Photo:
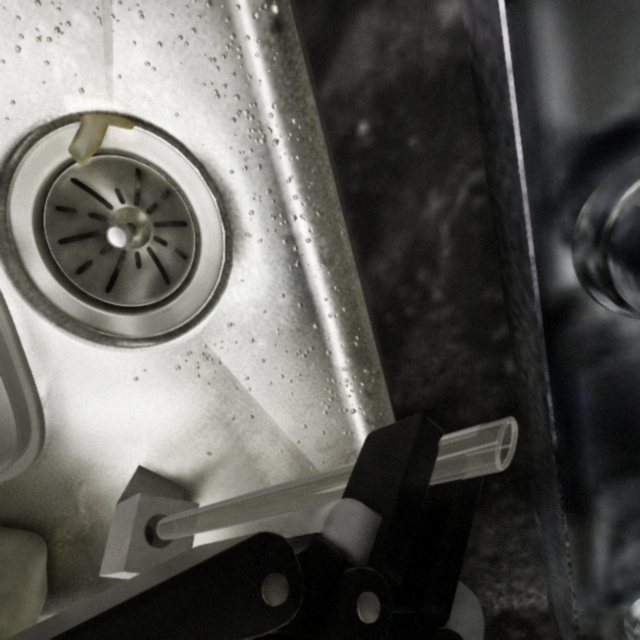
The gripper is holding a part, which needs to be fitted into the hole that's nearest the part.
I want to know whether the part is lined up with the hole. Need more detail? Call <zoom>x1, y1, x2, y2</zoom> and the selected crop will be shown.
<zoom>110, 480, 210, 580</zoom>
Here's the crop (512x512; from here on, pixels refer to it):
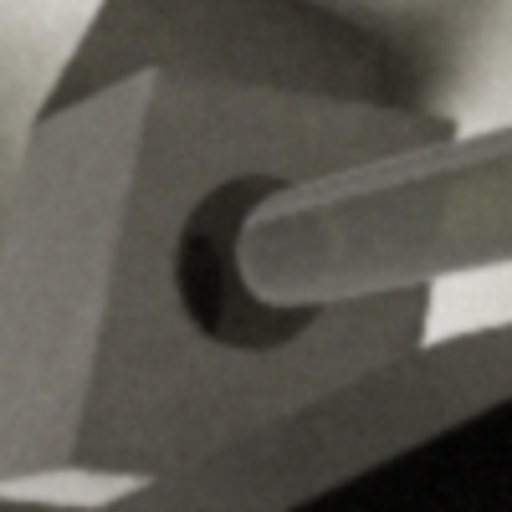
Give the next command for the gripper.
It's lined up and straight, so slide it straight in.
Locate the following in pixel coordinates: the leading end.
(288, 249)
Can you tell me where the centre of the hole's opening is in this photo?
(256, 261)
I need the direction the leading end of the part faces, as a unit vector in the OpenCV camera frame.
[-0.56, 0.37, 0.74]
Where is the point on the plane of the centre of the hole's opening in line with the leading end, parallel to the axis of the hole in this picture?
(273, 254)
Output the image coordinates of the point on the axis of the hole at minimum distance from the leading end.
(271, 256)
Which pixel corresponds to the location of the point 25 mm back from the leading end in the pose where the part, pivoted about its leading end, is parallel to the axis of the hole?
(388, 218)
